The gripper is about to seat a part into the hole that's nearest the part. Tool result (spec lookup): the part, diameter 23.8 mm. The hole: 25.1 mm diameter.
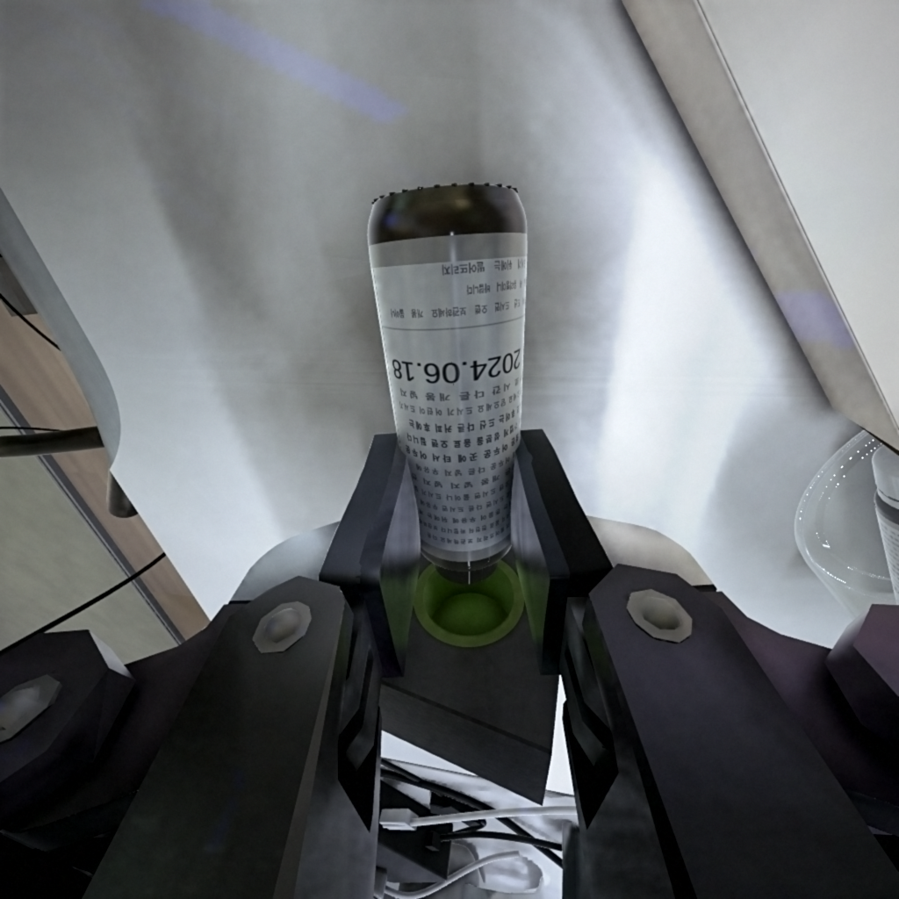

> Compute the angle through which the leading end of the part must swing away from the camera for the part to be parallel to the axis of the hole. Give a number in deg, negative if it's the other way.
0
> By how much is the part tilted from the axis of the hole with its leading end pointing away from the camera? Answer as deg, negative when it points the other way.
0
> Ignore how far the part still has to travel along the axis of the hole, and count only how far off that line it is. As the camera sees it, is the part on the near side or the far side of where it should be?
the near side
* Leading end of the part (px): (465, 557)
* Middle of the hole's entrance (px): (468, 592)
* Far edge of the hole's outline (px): (466, 557)
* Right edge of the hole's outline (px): (513, 590)
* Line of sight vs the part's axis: 44 degrees
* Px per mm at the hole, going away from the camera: 3.1
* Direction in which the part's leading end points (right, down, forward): [0.07, 0.88, 0.48]
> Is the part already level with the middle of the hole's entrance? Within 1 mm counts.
No
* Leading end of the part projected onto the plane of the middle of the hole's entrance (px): (468, 602)
